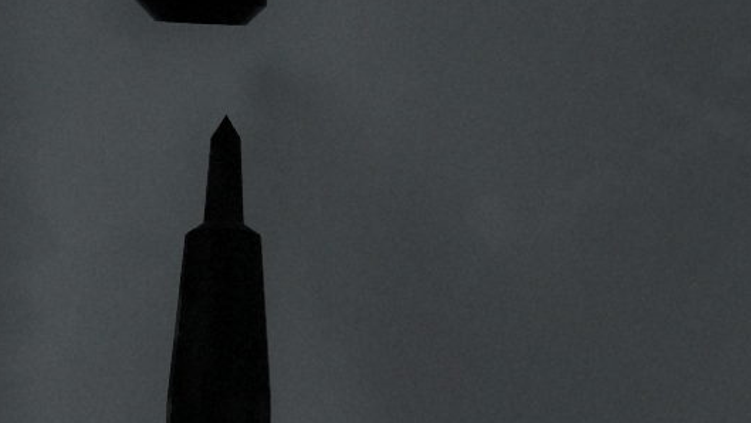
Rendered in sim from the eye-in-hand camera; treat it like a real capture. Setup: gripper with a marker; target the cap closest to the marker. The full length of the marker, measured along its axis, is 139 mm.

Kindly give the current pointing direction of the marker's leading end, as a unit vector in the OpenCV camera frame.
[0.02, -0.98, 0.21]

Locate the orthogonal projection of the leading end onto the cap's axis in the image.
(197, 115)

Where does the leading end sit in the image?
(226, 114)

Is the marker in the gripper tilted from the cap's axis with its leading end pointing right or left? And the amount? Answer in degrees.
1 degree left

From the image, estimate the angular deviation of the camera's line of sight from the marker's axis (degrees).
72

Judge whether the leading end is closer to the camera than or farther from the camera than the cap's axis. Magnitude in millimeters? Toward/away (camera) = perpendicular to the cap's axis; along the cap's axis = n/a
Can't tell exactly from this view: somewhere between 5 mm closer and 14 mm farther. I'd look again from closer, or from another side.

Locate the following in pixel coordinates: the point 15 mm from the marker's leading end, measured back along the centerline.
(221, 299)

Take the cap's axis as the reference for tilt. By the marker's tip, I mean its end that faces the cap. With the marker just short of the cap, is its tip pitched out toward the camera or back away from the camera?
Back away from the camera

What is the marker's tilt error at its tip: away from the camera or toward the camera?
The tip is off by 24° away from the camera.

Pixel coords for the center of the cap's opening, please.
(200, 22)

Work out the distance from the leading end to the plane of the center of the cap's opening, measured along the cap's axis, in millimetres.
7

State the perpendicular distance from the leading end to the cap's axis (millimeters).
3
